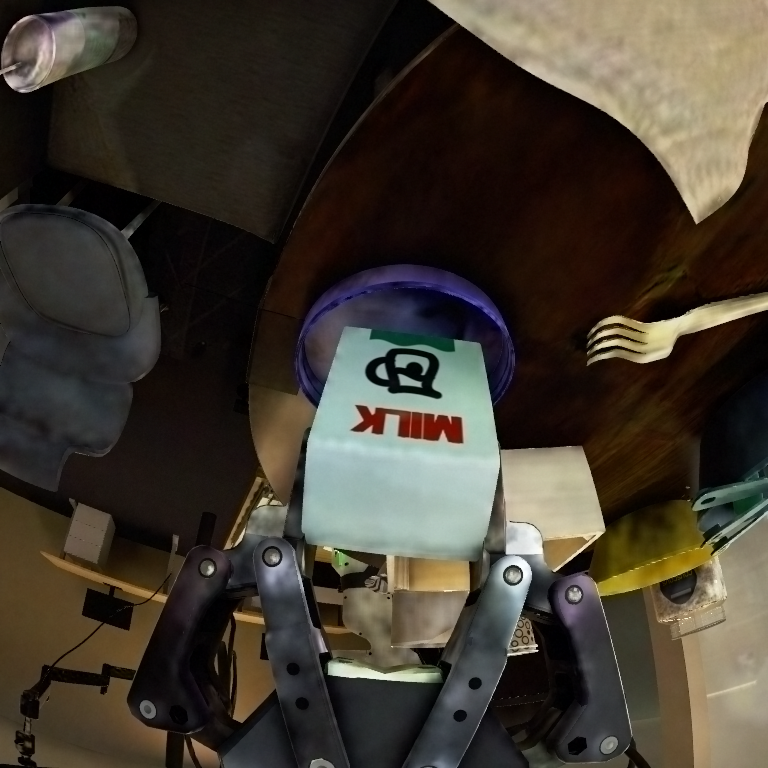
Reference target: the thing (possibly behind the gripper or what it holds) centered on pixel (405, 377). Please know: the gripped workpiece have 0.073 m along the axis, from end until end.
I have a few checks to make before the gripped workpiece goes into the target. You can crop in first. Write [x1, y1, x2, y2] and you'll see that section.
[190, 160, 660, 630]
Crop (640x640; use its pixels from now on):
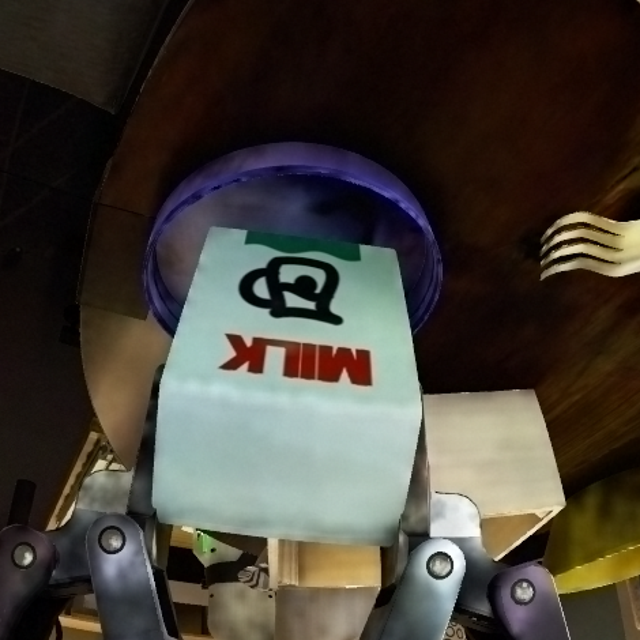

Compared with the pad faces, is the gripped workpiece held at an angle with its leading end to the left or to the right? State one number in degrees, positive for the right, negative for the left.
0

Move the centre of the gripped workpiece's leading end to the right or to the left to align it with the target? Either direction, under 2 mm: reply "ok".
ok

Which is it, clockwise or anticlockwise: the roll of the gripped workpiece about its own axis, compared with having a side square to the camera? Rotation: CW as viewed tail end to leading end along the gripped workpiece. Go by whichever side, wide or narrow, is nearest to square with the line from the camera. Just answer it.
Clockwise

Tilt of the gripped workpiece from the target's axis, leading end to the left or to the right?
Right

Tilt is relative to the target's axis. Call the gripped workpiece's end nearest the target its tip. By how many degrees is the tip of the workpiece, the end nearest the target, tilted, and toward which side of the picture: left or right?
4° to the right

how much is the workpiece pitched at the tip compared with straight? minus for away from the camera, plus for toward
-8°

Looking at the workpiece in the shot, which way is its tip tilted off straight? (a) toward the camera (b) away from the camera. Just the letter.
b

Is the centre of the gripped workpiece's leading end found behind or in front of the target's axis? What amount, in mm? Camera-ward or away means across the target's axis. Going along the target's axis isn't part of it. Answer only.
In front, 5.1 mm

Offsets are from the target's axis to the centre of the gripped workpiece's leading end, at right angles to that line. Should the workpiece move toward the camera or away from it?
away

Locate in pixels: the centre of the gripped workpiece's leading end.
(295, 305)

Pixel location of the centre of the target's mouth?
(293, 295)

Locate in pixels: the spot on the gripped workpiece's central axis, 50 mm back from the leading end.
(286, 447)

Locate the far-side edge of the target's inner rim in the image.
(297, 377)

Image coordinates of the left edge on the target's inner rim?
(149, 301)

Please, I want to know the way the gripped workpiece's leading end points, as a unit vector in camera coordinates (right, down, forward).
[0.08, -0.65, 0.75]

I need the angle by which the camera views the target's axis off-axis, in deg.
48°

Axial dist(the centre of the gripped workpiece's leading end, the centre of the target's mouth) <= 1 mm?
No

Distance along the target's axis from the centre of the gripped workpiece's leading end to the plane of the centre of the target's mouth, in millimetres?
8.6 mm
